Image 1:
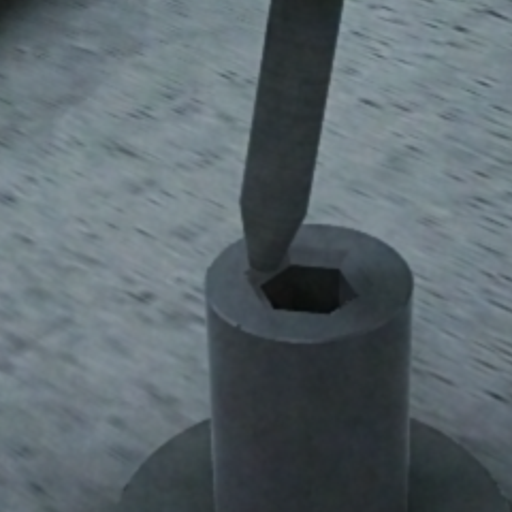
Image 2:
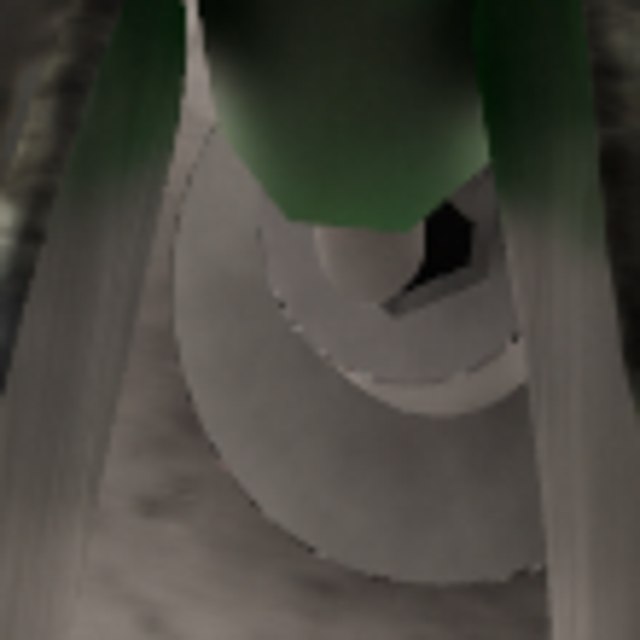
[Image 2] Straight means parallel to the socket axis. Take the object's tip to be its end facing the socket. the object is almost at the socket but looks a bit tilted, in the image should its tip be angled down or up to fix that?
its tip should be angled up.
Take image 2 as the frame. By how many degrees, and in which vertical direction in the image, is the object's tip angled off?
13° down
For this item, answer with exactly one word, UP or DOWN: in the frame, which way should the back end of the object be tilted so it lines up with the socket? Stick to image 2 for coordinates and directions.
DOWN
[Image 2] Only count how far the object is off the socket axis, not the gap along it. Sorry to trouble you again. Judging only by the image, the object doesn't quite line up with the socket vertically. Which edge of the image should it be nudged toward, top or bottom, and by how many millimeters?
Top, 5 mm
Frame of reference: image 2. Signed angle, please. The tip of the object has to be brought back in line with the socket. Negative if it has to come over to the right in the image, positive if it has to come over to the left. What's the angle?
-4°
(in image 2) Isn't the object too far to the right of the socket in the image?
No
